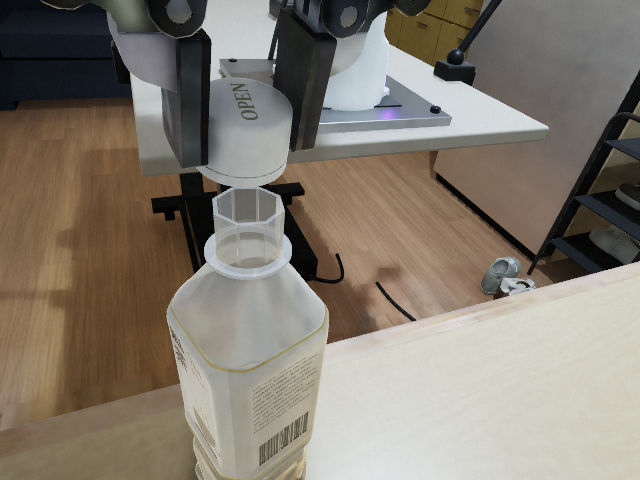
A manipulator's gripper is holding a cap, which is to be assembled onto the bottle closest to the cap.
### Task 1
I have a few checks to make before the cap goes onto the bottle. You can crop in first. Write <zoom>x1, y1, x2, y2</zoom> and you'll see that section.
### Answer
<zoom>110, 30, 330, 250</zoom>
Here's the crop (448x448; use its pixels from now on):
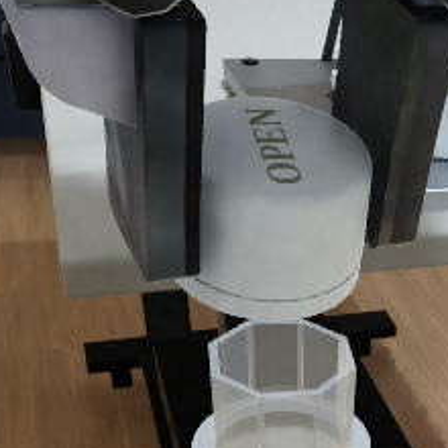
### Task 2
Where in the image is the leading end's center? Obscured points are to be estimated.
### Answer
(264, 258)
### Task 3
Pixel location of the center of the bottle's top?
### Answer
(282, 355)
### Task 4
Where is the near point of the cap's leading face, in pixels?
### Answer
(263, 323)
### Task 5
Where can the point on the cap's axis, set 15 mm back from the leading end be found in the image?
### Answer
(270, 179)
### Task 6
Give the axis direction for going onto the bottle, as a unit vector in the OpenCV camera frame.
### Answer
[-0.10, 0.79, 0.61]
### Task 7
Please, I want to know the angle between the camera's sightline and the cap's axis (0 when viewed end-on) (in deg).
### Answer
52 deg
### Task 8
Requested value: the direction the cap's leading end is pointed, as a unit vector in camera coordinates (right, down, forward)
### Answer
[-0.20, 0.65, 0.73]
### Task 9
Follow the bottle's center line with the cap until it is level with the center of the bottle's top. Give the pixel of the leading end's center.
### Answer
(266, 339)
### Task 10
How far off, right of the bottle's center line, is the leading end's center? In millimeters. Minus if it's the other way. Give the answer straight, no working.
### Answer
-2.6
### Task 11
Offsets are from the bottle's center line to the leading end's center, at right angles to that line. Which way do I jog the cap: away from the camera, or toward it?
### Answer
toward
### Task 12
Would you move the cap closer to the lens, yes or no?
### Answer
Yes
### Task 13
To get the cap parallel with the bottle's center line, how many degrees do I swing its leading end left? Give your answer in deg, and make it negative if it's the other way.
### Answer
-5
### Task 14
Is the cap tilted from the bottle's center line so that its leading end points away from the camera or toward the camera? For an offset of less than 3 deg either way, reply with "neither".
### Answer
Away
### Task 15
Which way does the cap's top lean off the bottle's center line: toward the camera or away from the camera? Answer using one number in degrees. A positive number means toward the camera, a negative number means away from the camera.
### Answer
11
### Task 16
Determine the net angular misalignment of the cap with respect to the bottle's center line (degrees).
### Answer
12 deg
